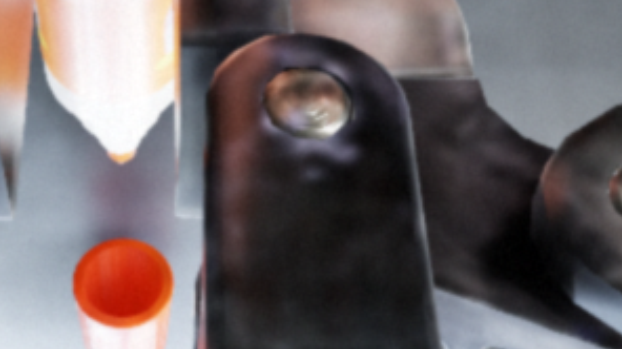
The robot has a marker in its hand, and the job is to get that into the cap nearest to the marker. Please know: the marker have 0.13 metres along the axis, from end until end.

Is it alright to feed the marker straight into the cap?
Not yet. Swing the marker's tail end 10.4 degrees to the far side, pivoting on its leading end. Move the marker 4.6 mm to the near side. Then slide it straight in.

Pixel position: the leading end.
(121, 158)

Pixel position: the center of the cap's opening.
(122, 281)

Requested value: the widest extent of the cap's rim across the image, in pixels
80

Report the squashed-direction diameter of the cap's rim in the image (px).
70

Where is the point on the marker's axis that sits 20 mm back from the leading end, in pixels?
(117, 85)

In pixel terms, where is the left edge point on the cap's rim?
(82, 282)

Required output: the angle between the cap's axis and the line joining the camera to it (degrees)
29.9

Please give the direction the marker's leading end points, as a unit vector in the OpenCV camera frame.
[0.04, 0.50, 0.87]

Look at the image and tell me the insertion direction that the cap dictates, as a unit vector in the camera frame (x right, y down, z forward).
[0.03, 0.64, 0.76]

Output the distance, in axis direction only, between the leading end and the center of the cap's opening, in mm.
23.1

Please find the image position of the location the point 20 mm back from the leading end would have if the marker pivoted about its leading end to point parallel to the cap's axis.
(118, 59)

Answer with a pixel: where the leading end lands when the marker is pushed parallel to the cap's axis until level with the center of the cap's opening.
(124, 252)
